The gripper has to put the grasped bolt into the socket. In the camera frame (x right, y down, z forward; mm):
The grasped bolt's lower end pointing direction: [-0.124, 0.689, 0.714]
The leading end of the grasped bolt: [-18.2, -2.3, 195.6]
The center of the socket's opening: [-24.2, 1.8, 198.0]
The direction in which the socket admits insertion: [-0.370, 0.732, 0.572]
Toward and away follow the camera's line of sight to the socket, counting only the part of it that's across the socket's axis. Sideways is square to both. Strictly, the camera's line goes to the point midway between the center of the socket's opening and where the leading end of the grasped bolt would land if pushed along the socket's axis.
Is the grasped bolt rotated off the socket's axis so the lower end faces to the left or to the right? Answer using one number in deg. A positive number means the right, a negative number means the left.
+13
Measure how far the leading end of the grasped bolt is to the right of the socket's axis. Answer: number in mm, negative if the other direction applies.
+3.7
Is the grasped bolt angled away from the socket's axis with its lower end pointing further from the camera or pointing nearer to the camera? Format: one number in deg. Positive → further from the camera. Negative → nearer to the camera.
+10
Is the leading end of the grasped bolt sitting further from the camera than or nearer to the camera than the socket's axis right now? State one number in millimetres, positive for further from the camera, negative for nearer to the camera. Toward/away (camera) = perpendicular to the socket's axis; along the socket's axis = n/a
+1.2
